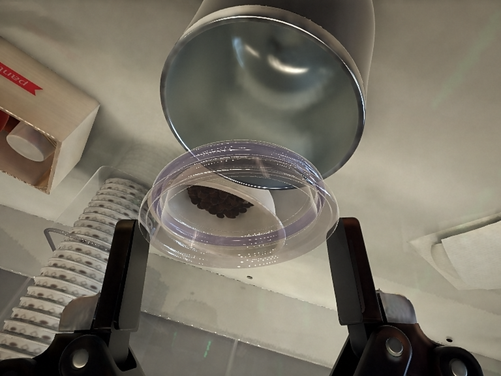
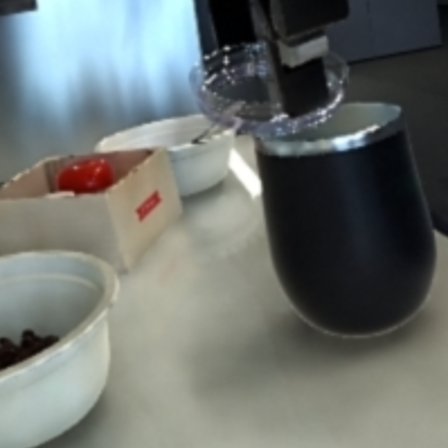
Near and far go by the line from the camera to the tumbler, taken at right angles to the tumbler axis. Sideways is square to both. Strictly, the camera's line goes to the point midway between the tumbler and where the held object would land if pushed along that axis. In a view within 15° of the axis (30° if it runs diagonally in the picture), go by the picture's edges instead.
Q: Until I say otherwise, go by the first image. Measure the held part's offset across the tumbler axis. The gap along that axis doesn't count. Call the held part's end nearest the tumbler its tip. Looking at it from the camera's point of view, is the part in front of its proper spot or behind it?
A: behind

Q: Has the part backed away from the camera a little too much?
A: Yes

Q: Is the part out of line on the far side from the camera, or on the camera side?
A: On the far side from the camera, 28.2 mm.

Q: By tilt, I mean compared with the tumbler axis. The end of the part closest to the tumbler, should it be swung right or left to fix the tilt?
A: It should be swung right.
